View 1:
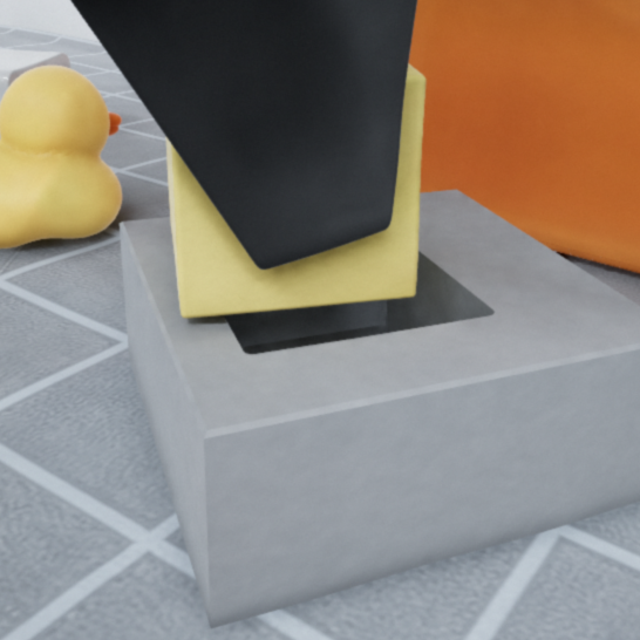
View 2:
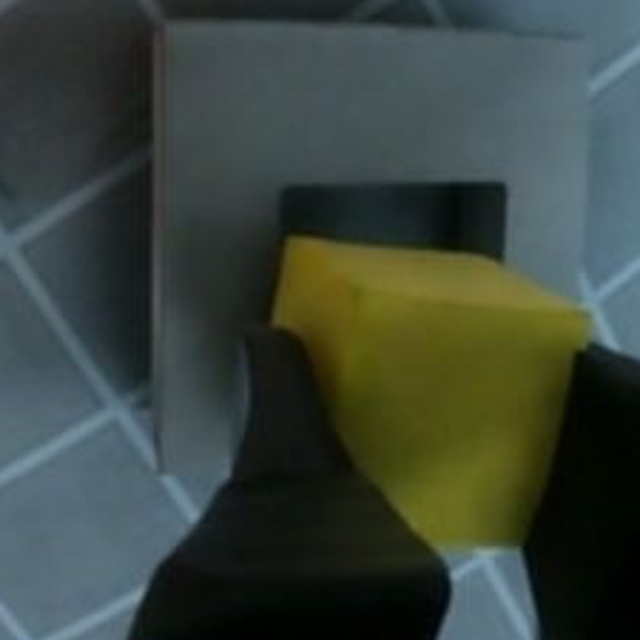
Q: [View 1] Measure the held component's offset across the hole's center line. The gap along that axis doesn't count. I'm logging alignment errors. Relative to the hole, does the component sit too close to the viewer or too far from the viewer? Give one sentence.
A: It sits too far from the viewer.

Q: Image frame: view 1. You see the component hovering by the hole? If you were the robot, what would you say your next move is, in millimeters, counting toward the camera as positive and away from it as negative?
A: +1.9 mm

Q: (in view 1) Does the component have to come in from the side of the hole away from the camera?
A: Yes

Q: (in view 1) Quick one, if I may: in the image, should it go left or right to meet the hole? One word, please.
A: right

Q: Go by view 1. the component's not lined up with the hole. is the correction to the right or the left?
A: to the right

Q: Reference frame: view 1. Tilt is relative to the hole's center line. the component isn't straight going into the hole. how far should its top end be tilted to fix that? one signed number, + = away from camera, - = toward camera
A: +2°

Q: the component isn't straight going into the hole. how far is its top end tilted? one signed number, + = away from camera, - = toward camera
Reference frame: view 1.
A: -2°

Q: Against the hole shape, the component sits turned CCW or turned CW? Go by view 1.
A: CW

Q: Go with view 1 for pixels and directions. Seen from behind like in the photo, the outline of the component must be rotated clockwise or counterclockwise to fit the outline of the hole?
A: counterclockwise
